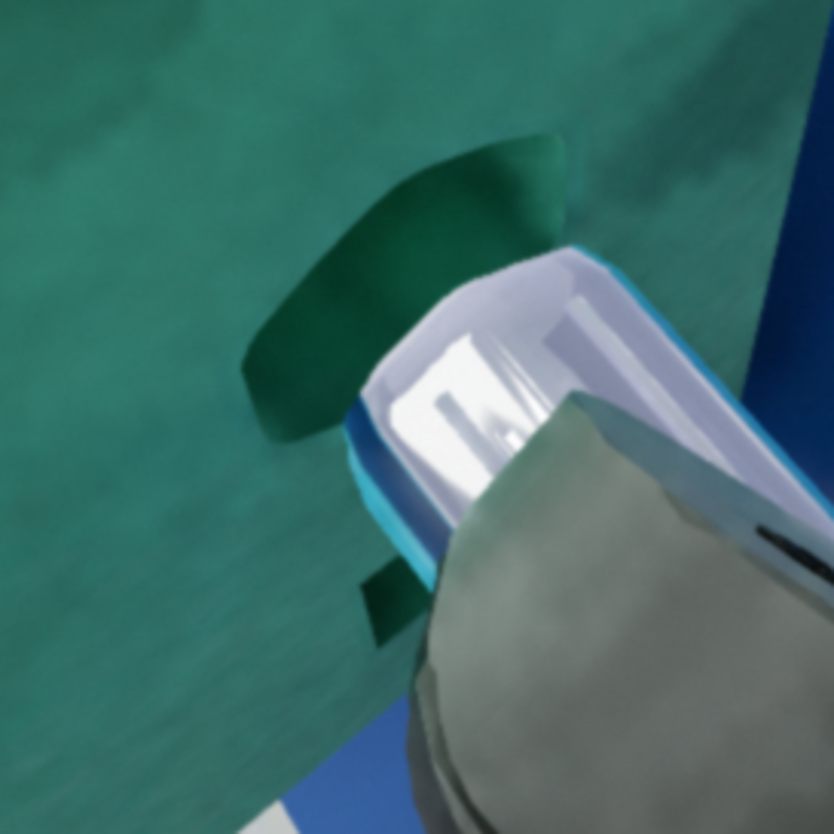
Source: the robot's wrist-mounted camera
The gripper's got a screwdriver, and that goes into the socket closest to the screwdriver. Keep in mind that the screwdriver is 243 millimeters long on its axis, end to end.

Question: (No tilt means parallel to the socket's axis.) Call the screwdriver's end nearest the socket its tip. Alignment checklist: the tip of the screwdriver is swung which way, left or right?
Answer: right

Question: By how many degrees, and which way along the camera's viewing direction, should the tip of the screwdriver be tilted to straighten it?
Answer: 3° away from the camera
